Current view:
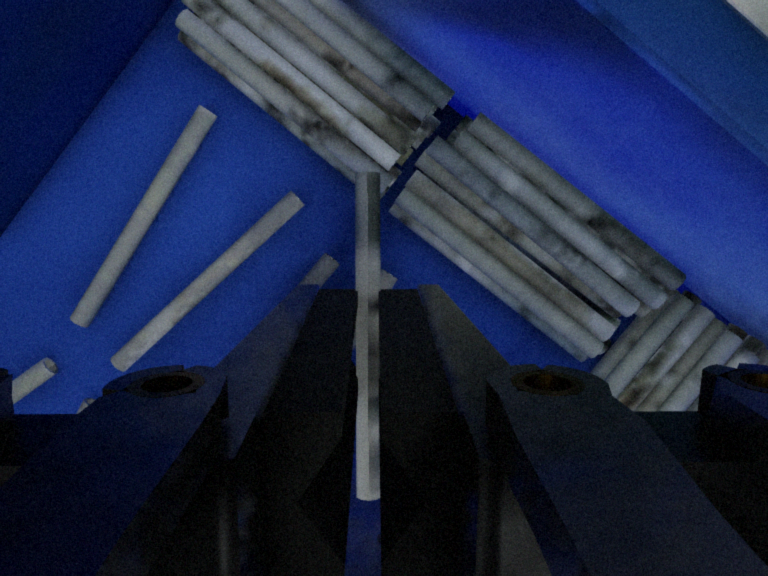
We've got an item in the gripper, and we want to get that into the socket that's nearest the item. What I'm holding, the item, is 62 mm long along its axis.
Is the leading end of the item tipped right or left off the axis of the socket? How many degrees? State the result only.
1 degree left

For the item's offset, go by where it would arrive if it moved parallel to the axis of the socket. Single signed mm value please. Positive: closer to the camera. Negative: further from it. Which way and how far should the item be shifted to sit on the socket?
4

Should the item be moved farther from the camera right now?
No

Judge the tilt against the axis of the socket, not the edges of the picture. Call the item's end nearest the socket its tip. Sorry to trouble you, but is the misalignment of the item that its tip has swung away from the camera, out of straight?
No
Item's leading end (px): (369, 496)
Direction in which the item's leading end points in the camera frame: [0.01, 1.00, 0.03]
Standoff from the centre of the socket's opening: 6 mm
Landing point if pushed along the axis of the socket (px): (370, 527)
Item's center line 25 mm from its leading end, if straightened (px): (364, 368)
